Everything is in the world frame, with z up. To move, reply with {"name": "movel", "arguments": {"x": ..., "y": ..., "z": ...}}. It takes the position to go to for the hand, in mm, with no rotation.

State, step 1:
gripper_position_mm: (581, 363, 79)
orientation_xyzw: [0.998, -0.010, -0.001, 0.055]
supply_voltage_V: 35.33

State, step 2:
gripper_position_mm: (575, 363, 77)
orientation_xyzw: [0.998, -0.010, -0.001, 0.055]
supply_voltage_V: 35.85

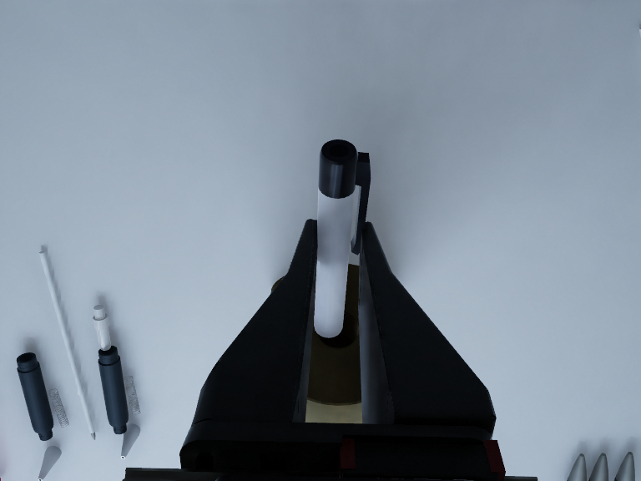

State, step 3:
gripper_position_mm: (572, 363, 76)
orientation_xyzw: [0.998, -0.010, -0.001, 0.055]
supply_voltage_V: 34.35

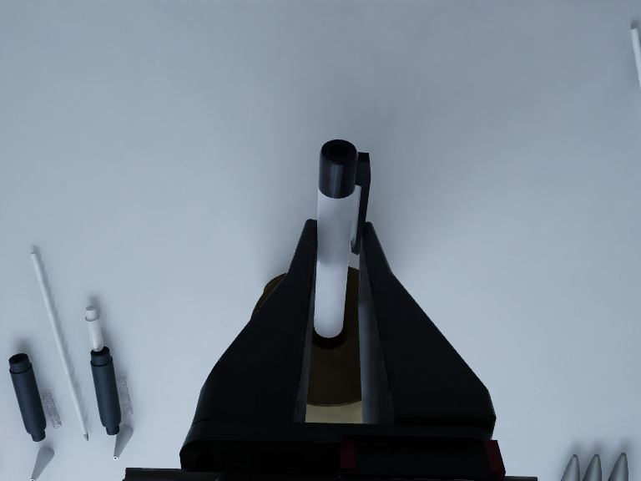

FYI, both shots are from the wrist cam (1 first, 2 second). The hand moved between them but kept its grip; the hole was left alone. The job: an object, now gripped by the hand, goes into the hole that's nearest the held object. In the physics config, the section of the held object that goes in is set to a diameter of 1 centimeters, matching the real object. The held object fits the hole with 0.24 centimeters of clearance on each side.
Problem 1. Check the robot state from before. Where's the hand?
(572, 363, 76)
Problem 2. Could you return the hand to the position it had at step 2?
{"name": "movel", "arguments": {"x": 575, "y": 363, "z": 77}}
